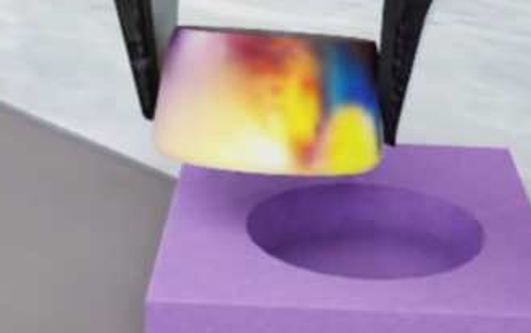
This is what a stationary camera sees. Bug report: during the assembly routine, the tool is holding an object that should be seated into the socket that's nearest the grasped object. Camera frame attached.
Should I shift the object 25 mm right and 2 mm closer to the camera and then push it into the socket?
No. Swing the object's top 13° closer to the camera, pivoting on its lower end. Then make that move, and guide it straight in.

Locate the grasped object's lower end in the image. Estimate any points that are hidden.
(266, 158)

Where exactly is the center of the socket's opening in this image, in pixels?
(365, 227)

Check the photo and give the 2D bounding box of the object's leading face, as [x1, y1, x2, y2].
[154, 143, 378, 176]

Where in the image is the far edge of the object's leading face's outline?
(270, 145)

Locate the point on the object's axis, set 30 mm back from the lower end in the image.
(275, 33)

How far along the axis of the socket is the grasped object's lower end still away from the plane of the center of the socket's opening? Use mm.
16 mm

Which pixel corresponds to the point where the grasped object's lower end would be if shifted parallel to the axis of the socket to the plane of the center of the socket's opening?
(264, 219)
